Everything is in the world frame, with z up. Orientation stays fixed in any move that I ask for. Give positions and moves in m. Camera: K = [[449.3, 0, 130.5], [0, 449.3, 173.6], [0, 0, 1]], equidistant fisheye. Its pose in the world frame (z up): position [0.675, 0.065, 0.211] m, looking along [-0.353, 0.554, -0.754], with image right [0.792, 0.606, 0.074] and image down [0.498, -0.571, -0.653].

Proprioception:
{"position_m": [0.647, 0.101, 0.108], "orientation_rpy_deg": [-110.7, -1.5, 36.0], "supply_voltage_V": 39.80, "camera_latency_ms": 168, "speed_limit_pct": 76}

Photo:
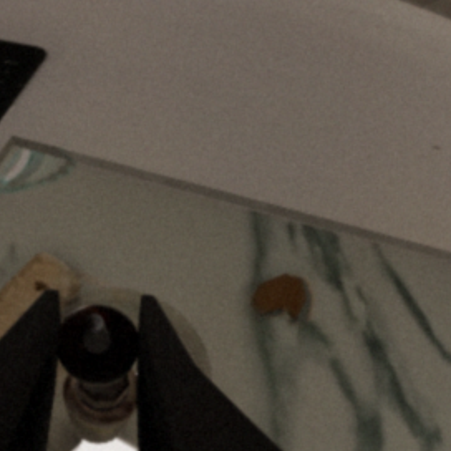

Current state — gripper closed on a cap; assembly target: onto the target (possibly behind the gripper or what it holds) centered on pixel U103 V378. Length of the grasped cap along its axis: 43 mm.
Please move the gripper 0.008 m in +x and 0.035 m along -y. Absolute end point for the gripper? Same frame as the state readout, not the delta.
[0.655, 0.066, 0.108]
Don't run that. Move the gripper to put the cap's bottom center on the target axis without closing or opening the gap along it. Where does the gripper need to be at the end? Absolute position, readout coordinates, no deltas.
[0.651, 0.099, 0.108]
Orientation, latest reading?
[-110.7, -1.5, 36.0]
